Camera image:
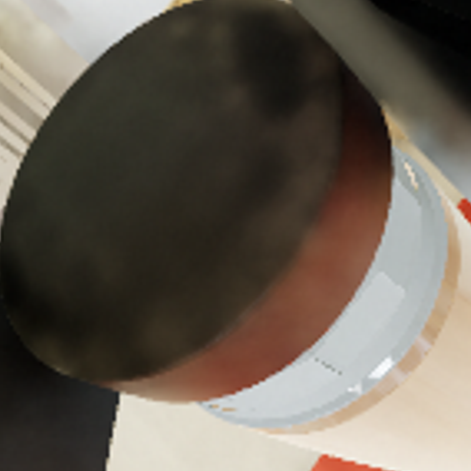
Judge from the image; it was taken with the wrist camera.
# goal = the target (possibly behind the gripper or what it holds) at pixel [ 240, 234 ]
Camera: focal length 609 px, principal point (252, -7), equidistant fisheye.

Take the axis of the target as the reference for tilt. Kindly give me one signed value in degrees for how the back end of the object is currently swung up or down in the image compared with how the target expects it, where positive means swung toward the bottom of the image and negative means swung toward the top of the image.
+3°
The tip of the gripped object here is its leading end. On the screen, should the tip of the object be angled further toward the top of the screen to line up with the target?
No
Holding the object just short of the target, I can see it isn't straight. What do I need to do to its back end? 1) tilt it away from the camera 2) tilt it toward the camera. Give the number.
1
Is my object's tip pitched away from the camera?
Yes.
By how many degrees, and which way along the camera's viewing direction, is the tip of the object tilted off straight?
8° away from the camera
